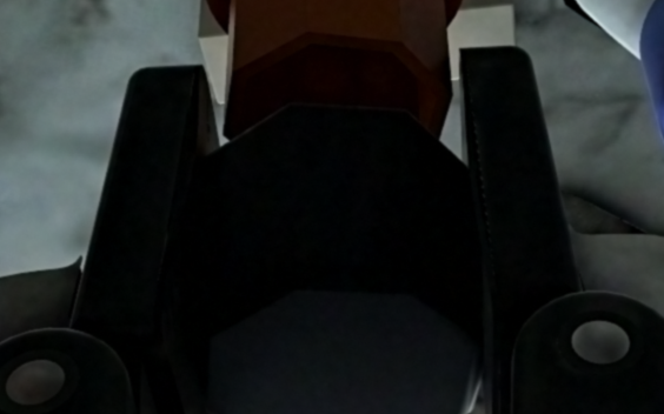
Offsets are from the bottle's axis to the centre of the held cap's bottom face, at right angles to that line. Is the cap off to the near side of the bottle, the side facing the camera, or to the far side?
far
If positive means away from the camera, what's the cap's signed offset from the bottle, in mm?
+6.6 mm
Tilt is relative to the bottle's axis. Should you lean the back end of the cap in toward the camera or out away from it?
away
